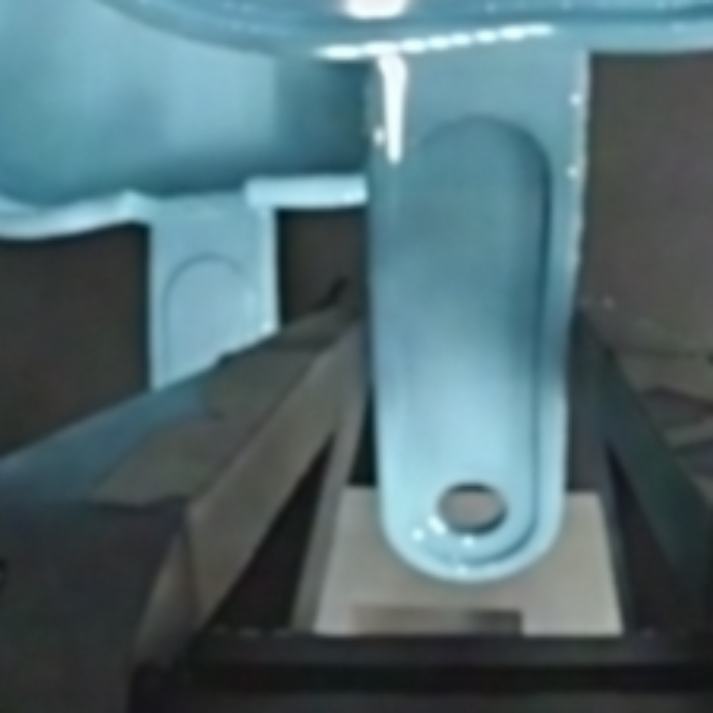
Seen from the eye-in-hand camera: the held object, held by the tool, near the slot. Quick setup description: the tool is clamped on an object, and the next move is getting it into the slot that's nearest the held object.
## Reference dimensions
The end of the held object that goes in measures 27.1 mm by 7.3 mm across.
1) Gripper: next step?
Tilt the object's tail end 4° to the far side, pivoting on its leading end. Move the object 5.5 mm left. Then slide it straight in.
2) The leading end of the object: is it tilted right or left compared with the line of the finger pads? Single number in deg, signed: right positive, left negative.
-2
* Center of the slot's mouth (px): [433, 626]
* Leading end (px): [467, 567]
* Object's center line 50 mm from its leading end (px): [475, 296]
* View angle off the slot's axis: 46°
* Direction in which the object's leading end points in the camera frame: [-0.04, 0.82, 0.57]
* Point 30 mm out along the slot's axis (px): [432, 481]
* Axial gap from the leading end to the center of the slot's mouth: 13.5 mm
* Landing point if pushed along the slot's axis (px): [466, 628]
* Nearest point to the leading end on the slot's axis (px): [432, 564]
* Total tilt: 4°
